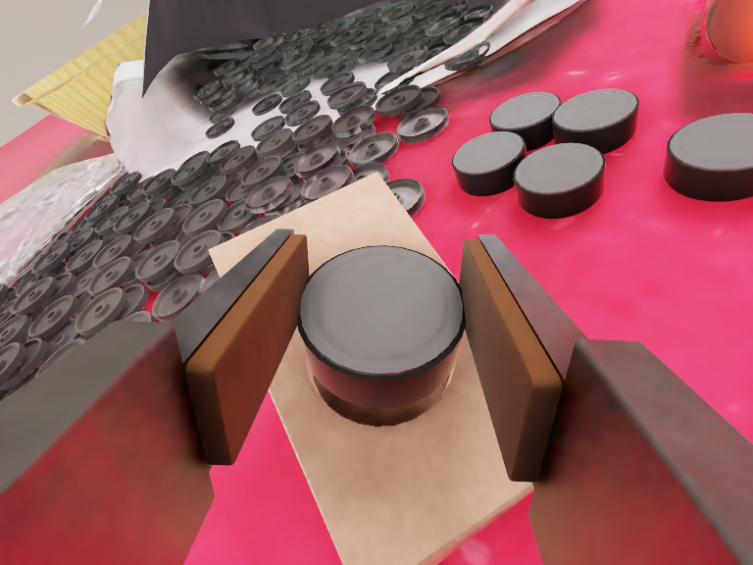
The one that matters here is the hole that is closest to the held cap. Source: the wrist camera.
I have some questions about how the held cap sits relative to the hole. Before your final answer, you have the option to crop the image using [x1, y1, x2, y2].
[300, 220, 560, 480]
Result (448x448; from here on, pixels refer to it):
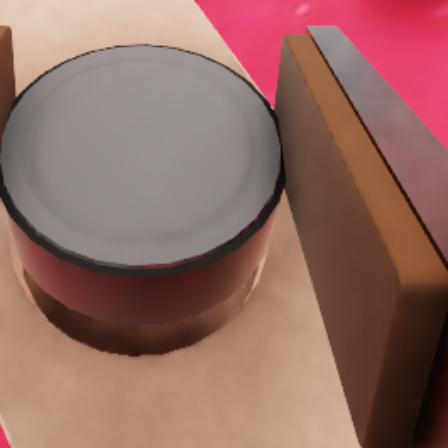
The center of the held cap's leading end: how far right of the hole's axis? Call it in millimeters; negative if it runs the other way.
0.4
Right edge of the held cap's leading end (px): (268, 199)
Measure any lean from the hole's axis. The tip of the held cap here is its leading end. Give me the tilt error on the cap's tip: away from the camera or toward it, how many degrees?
Toward the camera, 16°
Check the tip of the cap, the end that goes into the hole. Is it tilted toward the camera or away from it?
Toward the camera
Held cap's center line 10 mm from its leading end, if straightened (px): (138, 182)
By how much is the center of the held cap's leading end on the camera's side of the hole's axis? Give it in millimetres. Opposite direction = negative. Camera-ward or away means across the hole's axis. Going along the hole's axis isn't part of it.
0.4
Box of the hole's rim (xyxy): [8, 101, 269, 355]
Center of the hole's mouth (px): (138, 217)
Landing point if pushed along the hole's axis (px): (141, 220)
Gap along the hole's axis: 6.4 mm
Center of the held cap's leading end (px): (140, 206)
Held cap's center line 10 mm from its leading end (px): (140, 161)
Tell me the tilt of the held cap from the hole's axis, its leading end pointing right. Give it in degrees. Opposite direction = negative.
-2
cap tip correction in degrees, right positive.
2
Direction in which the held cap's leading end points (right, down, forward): [0.01, 0.67, 0.74]
